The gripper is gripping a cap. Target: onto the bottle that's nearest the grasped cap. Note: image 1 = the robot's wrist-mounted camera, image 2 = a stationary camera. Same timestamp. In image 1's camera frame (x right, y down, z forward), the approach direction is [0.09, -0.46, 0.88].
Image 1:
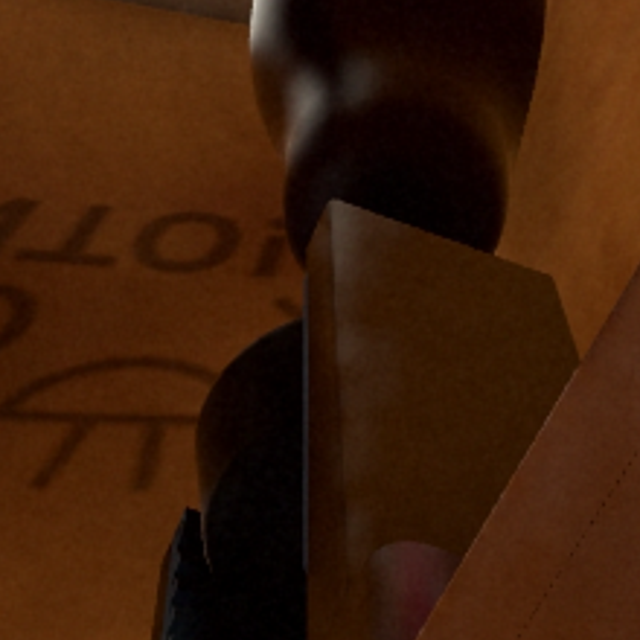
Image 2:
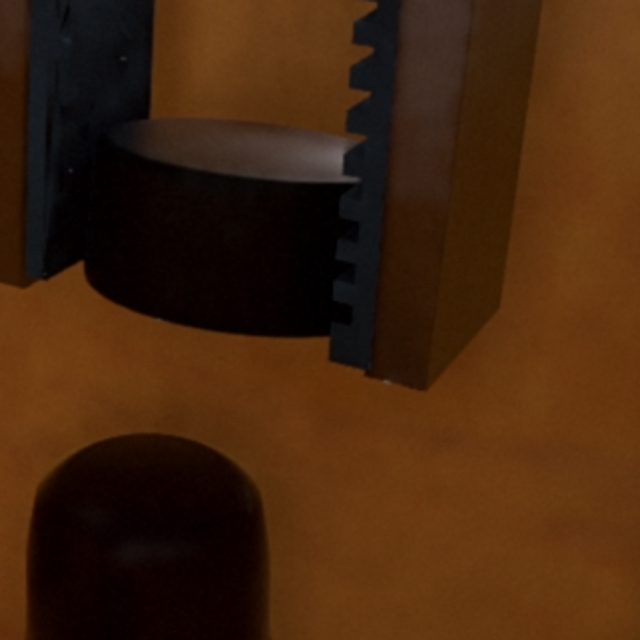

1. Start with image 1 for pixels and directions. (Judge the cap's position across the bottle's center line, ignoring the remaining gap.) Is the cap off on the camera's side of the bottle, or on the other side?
the other side
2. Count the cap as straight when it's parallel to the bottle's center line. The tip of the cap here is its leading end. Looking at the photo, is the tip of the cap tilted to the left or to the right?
To the left.
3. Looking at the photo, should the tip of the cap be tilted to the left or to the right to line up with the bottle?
To the right.
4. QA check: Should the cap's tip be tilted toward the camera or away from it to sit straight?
The tip should be tilted 4° away from the camera.
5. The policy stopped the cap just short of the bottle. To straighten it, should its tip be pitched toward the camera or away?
Its tip should be pitched away from the camera.
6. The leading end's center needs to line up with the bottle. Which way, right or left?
Right
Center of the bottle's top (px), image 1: [391, 233]
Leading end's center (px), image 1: [348, 430]
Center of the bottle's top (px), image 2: [147, 478]
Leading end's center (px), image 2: [236, 290]
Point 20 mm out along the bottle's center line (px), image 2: [146, 317]
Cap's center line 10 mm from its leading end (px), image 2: [247, 195]
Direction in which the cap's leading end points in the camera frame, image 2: [-0.09, 0.98, 0.17]
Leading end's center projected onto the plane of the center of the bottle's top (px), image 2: [233, 500]
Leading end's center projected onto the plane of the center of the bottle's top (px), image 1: [363, 305]
